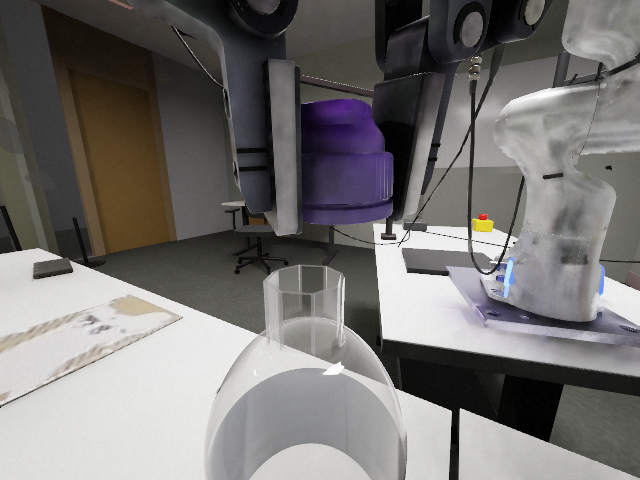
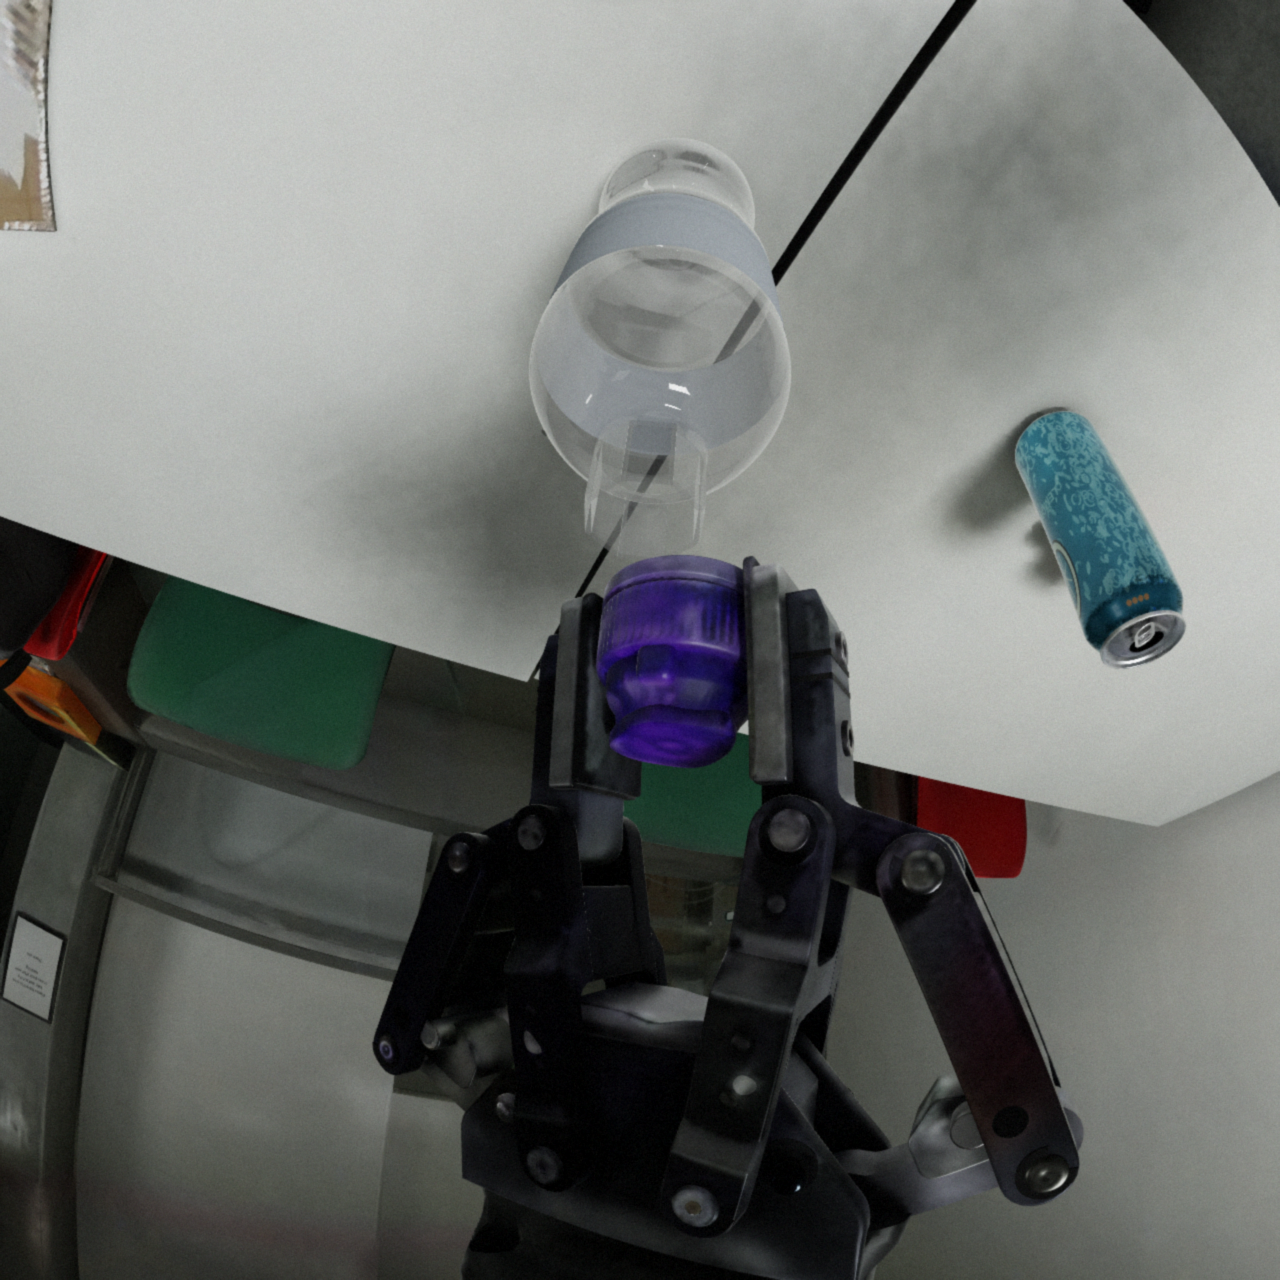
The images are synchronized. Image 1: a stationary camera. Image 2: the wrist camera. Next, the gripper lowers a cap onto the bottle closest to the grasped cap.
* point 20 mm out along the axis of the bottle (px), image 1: (304, 216)
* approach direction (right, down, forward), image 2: [0.08, -0.83, 0.55]
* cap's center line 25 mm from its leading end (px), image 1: (336, 122)
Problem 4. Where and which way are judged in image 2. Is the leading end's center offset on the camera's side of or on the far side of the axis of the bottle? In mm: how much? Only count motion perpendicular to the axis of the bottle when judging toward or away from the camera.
camera's side, 1.0 mm
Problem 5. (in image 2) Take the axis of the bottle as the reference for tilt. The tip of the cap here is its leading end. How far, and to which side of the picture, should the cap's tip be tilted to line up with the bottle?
2° to the left
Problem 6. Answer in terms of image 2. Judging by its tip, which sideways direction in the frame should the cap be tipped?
Left
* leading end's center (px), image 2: (688, 604)
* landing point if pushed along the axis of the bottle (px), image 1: (336, 277)
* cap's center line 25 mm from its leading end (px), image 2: (678, 728)
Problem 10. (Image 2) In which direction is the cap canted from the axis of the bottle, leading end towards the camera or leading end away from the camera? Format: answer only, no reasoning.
towards
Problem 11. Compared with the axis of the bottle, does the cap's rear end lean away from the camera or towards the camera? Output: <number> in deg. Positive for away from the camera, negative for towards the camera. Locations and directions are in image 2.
5
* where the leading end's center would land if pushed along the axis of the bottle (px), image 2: (691, 522)
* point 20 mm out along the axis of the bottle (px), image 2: (634, 596)
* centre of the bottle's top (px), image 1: (304, 277)
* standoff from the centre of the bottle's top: 21.6 mm
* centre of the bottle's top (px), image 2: (642, 521)
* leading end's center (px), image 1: (338, 212)
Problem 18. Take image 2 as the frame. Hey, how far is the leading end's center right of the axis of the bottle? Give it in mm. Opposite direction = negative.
10.4
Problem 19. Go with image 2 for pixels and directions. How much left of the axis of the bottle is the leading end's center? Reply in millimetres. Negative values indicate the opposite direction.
-10.4
